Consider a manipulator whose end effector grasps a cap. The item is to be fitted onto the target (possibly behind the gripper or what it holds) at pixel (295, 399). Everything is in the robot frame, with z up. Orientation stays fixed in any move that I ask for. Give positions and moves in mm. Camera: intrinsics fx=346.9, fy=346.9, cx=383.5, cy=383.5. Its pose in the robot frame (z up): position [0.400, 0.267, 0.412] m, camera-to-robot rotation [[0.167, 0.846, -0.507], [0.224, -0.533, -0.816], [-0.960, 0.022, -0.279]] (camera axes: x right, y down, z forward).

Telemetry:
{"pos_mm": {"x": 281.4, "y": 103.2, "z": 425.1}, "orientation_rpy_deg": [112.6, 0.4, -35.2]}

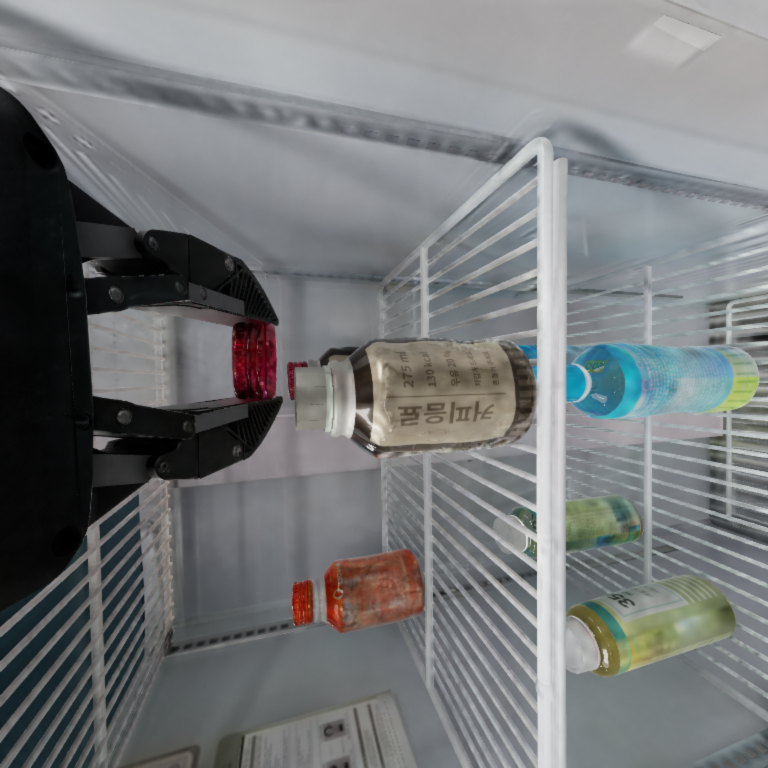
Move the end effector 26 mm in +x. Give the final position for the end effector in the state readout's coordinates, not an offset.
{"x": 307.4, "y": 103.2, "z": 425.1}
